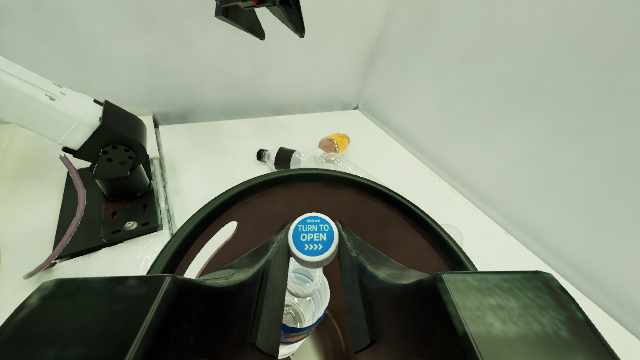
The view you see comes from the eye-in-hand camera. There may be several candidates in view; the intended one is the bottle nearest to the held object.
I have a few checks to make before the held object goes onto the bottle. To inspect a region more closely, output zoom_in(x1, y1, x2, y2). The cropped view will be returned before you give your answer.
zoom_in(250, 220, 350, 320)
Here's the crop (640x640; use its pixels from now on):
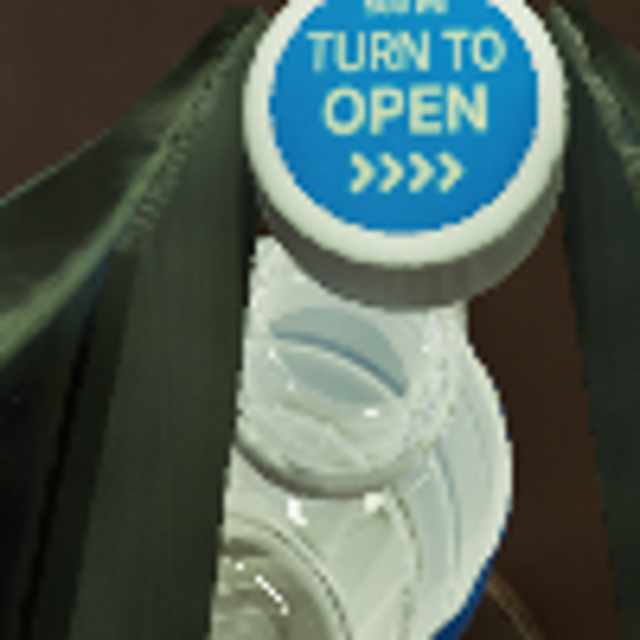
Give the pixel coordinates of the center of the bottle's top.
(359, 305)
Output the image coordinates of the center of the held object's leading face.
(408, 149)
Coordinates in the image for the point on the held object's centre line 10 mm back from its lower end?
(406, 115)
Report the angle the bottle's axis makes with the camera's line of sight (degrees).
25 deg
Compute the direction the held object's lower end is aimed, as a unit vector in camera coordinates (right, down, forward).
[0.00, 0.57, 0.82]
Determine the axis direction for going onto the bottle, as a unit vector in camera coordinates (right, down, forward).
[-0.21, 0.71, 0.67]
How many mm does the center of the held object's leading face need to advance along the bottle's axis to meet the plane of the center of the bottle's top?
32.7 mm
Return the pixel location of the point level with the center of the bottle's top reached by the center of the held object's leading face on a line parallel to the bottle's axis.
(354, 292)
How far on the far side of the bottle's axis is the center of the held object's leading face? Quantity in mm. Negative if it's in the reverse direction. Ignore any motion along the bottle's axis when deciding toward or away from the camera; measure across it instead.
1.2
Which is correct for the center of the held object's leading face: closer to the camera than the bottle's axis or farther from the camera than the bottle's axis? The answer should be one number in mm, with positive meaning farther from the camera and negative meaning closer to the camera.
1.2
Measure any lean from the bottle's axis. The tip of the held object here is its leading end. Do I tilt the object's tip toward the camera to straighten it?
Yes.
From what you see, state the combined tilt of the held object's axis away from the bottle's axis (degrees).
17 deg
